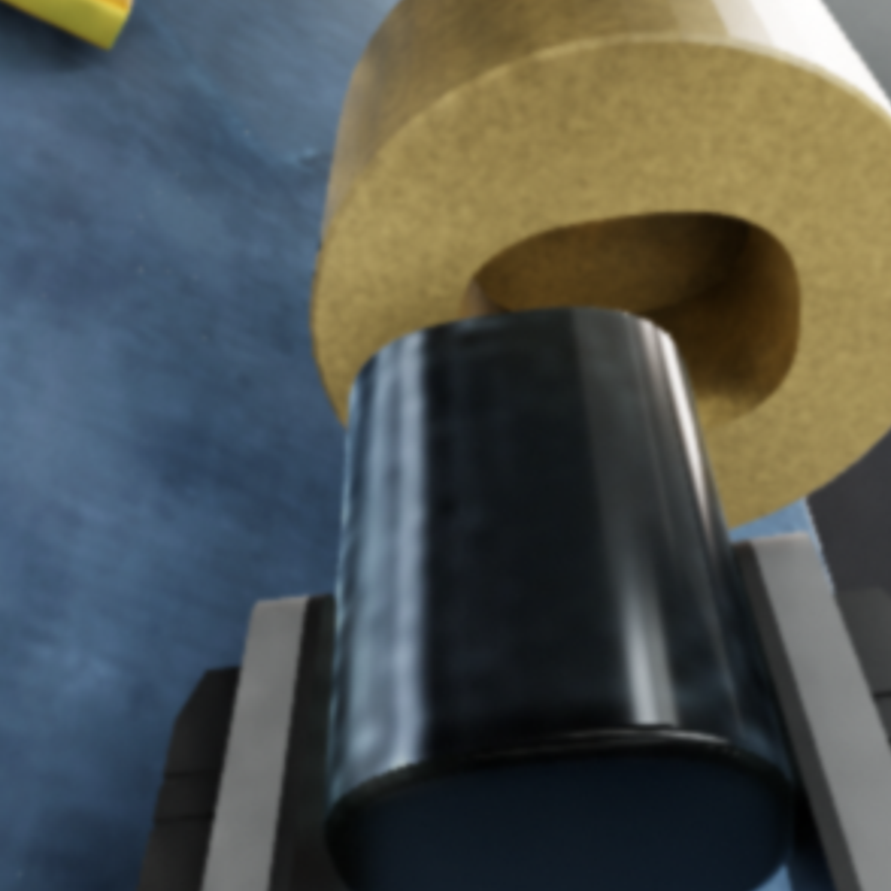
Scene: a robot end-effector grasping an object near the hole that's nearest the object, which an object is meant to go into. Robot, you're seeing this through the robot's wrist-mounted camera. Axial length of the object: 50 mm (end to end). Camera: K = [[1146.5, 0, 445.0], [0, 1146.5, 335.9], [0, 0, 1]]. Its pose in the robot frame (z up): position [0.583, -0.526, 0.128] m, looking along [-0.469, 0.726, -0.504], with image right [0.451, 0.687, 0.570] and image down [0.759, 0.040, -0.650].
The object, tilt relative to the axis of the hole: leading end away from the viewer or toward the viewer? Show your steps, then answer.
If it were straight, the object would be seen about 42° from end-on
It's seen about 44° from end-on
Its tail end leans 44 - 42 = 2° away from the viewer, so its leading end points toward the viewer
=> toward
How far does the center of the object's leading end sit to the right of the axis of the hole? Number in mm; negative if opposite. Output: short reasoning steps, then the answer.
Leading end at (520, 419), hole at (628, 337)
Gap along the axis ≈ 10.5 mm
Pushed straight in, it lands at (516, 360)
Its miss has a component of 114.4 px to the left
Scale that way ≈ 8.47 px/mm
Offset = 114.4 / 8.47 = 13.5 mm
=> -13.5
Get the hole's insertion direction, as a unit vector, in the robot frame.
[-0.83, 0.55, 0.00]
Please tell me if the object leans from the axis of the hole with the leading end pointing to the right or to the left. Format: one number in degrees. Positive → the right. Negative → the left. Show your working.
Leading end at (520, 419)
30 mm back along its center line: (542, 645)
If it were straight, that would be at (536, 637)
The difference has a component of 4.3 px to the right
At about 10.87 px/mm, that's 4.3 / 10.87 = 0.4 mm
Its tail end leans asin(0.4 / 30) = 1° that way, so its leading end points to the left
=> -1
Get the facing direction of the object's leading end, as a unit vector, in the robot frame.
[-0.85, 0.52, 0.02]
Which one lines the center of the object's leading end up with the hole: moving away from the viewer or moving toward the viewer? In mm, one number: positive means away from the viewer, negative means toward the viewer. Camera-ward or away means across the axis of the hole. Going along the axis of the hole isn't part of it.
-1.2
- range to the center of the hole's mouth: 13.7 cm
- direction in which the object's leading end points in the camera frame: [-0.02, -0.64, 0.77]
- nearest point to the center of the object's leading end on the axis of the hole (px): (640, 395)
